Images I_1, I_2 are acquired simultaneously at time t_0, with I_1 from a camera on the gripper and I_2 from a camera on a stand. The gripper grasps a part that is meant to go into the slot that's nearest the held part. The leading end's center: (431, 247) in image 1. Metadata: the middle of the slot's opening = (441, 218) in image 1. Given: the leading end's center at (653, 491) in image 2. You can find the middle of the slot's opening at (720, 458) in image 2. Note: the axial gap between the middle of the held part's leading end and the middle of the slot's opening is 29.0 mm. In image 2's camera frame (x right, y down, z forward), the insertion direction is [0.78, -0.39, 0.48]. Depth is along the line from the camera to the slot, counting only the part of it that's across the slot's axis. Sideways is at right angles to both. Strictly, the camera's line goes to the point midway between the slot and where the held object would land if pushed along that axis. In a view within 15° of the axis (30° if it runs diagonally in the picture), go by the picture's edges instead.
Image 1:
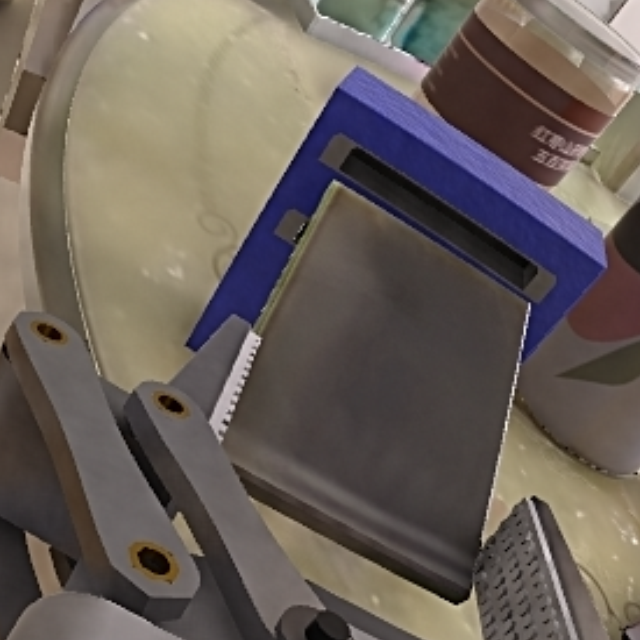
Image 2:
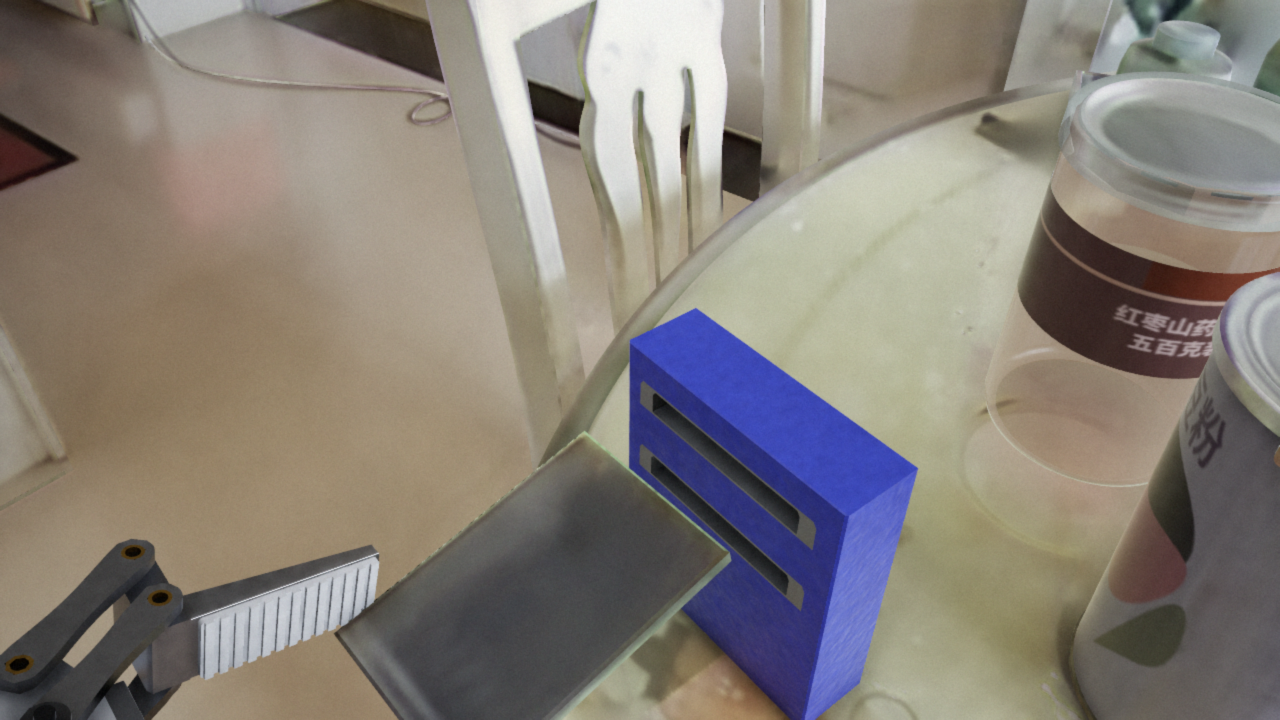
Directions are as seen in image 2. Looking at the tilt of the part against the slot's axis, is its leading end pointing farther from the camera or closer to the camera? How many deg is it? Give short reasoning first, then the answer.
If it were straight, the part would be seen about 64° from end-on
It's seen about 73° from end-on
Its back end leans 73 - 64 = 9° farther from the camera, so its leading end points closer to the camera
Answer: closer, 9 deg

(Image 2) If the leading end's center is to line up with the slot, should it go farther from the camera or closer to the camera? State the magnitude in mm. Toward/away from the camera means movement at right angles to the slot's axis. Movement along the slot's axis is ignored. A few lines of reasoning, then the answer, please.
Image 2: leading end at (653, 491), slot at (720, 458)
Image 1: leading end at (431, 247), slot at (441, 218)
Let g be the gap along the axis, d the offset away from image 2's camera, and s the offset downward in image 2
s ≈ -2.1 mm
In image 2 it looks 24.4 mm out along the axis: 0.86 g + 0.5 d = 24.4
In image 1 it looks -0.3 mm across the axis (right is positive): -0.8 d + 0.6 s = -0.3
Solving: g = 29.1 mm, d = -1.2 mm
Answer: farther, 1.2 mm

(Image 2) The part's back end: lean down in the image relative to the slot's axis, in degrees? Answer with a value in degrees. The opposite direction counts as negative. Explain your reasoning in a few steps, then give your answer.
Leading end at (653, 491)
50 mm back along its center line: (536, 592)
If it were straight, that would be at (526, 566)
The difference has a component of 28.3 px down in the image
At about 3.29 px/mm, that's 28.3 / 3.29 = 8.6 mm
Its back end leans asin(8.6 / 50) = 10° that way, so its leading end points up in the image
Answer: 10
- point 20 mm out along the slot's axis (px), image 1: (434, 242)
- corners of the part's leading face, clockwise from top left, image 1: (335, 177), (532, 302), (520, 314), (325, 191)
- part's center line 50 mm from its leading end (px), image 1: (392, 362)
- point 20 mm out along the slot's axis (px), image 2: (676, 485)
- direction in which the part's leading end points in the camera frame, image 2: [0.73, -0.58, 0.36]
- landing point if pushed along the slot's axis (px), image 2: (719, 452)
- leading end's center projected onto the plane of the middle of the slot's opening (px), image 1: (442, 211)

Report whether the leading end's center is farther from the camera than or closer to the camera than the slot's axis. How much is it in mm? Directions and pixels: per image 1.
closer, 2.4 mm

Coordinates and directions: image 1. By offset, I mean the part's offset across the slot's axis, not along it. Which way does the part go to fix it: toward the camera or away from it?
Away from the camera, 2.4 mm.
